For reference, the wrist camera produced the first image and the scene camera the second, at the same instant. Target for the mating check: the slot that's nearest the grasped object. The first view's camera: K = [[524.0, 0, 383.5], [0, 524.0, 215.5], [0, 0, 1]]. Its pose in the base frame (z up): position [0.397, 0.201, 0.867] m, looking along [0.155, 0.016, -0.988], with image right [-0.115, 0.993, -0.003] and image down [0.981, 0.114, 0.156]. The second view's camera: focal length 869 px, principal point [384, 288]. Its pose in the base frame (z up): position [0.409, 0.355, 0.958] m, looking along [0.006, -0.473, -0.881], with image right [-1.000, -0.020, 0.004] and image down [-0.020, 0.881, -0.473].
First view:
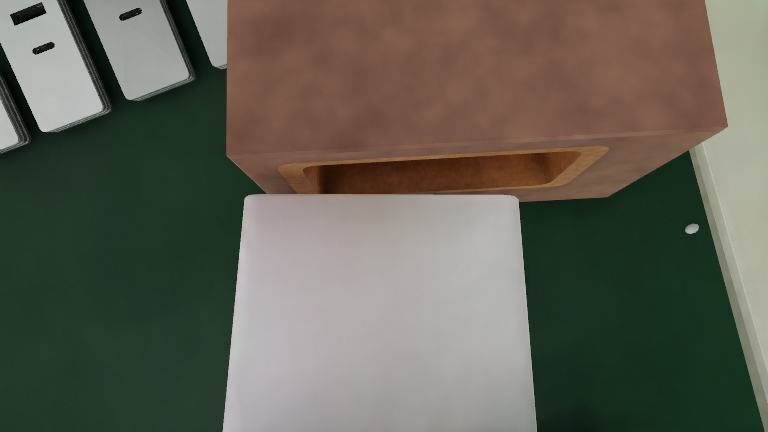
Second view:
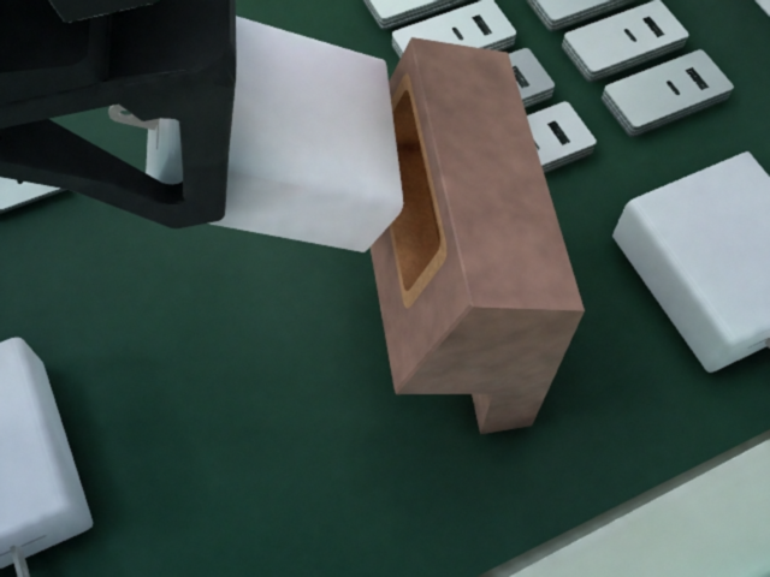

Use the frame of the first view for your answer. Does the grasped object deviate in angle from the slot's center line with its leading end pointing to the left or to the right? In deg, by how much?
Right, 3 degrees

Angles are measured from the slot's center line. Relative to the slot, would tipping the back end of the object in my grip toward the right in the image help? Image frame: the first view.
Yes

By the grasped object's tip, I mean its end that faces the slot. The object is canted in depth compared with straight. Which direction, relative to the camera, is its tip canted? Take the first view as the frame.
Away from the camera

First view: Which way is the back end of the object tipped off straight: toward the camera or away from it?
The back end is tipped toward the camera.

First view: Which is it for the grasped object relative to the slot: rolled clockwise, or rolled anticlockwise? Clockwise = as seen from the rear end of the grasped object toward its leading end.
Clockwise

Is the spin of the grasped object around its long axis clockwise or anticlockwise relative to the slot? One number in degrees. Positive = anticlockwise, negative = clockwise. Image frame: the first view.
-2

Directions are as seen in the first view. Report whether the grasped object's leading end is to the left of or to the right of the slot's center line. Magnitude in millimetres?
Left, 12.4 mm

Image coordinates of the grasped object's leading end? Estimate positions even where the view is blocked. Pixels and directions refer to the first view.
[381, 215]

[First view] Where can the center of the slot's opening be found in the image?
[437, 176]

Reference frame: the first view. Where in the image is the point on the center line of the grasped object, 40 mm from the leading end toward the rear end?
[380, 415]

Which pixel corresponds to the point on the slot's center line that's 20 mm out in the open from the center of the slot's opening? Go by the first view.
[444, 270]

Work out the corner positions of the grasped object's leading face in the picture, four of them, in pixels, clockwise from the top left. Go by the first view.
[240, 193], [522, 194], [495, 232], [269, 231]

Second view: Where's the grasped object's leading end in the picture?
[374, 155]

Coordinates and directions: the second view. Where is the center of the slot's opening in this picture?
[406, 189]

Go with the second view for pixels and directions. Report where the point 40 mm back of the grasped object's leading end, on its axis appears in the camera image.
[241, 122]

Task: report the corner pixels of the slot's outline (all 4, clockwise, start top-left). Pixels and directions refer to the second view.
[407, 85], [442, 245], [405, 295], [376, 142]

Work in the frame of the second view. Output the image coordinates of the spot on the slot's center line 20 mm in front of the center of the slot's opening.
[339, 183]

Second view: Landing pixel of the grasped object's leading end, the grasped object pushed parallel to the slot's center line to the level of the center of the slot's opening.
[397, 157]

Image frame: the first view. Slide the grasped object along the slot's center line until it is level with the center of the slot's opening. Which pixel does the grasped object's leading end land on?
[380, 181]
